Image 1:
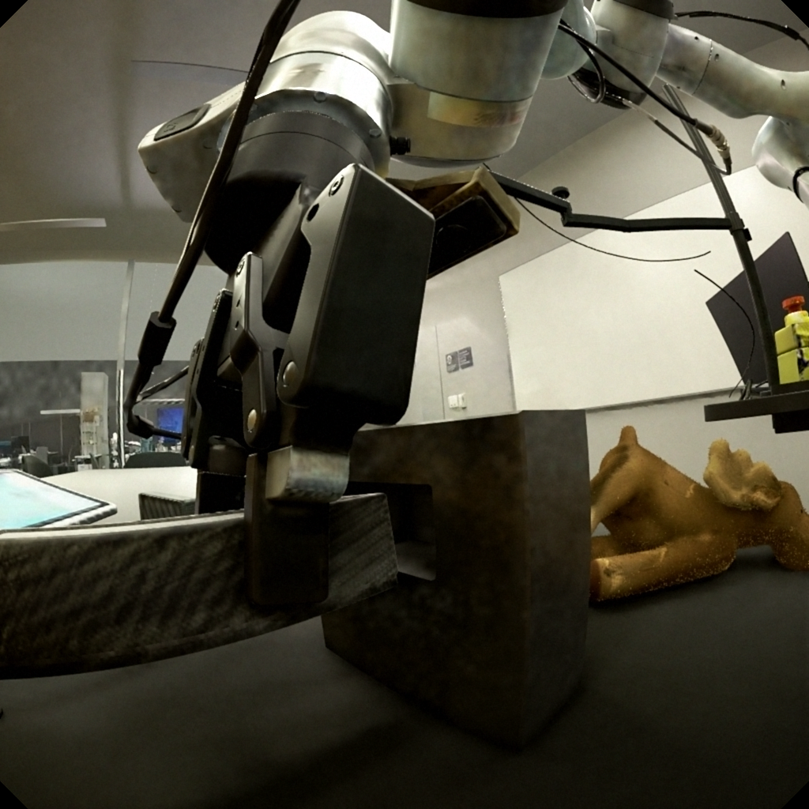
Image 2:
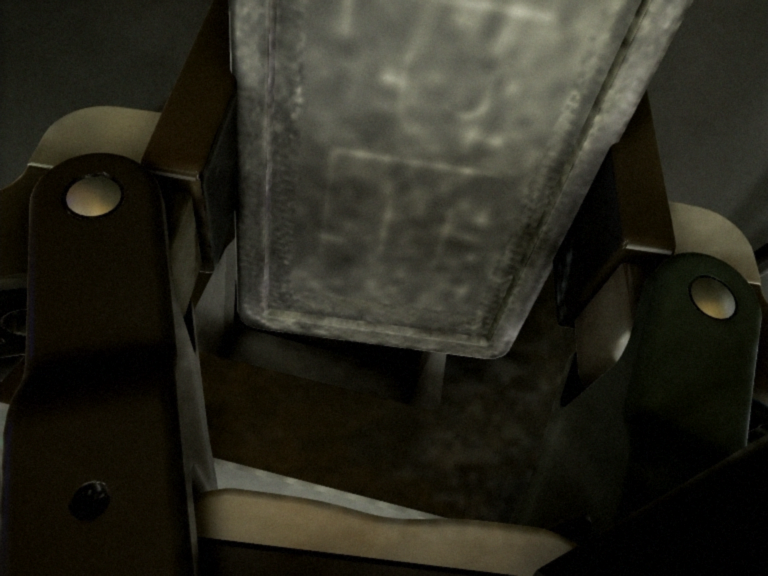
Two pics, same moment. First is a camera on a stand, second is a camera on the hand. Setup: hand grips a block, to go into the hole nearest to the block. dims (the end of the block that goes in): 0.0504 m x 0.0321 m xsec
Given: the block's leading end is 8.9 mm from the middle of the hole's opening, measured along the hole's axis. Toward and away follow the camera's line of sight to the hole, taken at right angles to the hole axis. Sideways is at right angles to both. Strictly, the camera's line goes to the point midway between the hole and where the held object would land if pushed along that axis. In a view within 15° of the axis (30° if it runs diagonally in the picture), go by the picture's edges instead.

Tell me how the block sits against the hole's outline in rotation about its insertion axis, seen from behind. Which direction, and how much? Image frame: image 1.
Counterclockwise, 6 degrees
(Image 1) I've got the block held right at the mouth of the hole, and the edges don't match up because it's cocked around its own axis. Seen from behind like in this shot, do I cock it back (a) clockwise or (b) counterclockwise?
a
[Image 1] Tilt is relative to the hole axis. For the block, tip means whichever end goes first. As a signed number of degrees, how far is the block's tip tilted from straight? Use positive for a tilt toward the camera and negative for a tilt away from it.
-3°
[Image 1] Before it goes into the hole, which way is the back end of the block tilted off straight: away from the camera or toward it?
The back end is tilted 3° toward the camera.
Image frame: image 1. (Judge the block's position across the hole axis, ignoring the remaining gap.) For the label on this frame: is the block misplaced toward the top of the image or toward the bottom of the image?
Bottom
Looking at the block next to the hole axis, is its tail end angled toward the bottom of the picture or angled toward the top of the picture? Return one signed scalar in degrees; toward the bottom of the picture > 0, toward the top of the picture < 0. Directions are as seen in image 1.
+1
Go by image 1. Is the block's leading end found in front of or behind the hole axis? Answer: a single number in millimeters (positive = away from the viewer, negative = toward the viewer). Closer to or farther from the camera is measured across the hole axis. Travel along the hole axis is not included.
+8.9
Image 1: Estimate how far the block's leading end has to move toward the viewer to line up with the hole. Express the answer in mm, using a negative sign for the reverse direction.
+8.9
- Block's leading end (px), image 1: [351, 535]
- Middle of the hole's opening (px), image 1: [383, 525]
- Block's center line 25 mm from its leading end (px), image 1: [293, 550]
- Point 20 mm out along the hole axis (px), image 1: [338, 536]
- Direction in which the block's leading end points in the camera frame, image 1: [0.69, 0.01, 0.72]
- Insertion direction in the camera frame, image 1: [0.73, 0.01, 0.68]
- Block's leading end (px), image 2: [378, 286]
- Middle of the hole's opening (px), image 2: [328, 315]
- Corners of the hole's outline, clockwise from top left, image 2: [234, 230], [454, 291], [439, 415], [176, 345]
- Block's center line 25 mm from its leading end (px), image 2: [400, 190]
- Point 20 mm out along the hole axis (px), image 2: [344, 249]
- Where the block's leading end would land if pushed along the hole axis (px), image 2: [369, 314]
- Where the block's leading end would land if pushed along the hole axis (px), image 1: [370, 531]
